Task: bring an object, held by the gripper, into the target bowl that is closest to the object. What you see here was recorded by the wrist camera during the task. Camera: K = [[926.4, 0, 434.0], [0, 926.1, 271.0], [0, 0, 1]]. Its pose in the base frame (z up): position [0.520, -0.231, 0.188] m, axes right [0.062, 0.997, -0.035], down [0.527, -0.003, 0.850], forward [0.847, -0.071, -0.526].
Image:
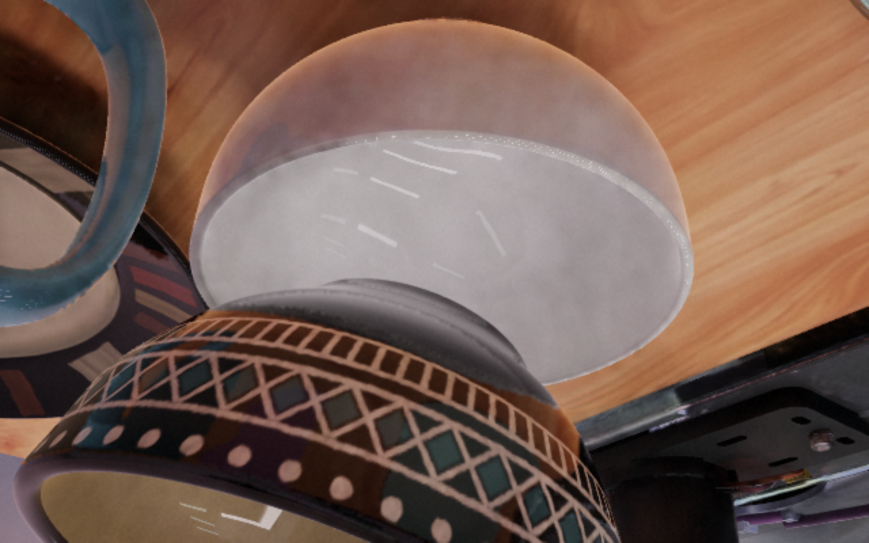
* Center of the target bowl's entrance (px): (439, 293)
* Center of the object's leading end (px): (411, 356)
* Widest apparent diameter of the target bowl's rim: 480 px
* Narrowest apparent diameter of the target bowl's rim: 249 px
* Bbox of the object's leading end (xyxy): [294, 274, 533, 424]
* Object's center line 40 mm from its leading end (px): (345, 524)
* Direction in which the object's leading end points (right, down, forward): [0.30, -0.75, 0.58]
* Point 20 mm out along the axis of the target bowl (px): (436, 369)
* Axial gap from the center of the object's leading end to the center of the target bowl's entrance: 21.9 mm
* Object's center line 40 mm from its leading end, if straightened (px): (401, 540)
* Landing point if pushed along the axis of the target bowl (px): (415, 270)
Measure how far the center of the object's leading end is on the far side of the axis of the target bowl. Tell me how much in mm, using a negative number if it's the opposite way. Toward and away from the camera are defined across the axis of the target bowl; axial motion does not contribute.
-10.1
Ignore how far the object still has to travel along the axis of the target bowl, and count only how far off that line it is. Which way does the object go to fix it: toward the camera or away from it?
Away from the camera, 10.1 mm.
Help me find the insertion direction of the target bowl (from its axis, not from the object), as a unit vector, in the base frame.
[0.00, 0.00, -1.00]
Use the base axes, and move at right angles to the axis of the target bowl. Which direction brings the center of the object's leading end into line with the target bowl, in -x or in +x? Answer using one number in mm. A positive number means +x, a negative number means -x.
10.6
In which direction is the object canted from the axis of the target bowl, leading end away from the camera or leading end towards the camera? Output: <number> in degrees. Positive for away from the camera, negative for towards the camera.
5
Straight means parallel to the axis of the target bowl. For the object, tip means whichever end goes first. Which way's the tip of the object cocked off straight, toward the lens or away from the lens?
Away
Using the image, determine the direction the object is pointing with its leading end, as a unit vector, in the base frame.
[0.11, 0.26, -0.96]
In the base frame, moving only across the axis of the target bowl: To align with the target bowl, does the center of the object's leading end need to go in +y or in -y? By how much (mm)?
+y, 4.8 mm
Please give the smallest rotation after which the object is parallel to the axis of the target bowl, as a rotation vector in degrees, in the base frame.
[-15, 7, 0]
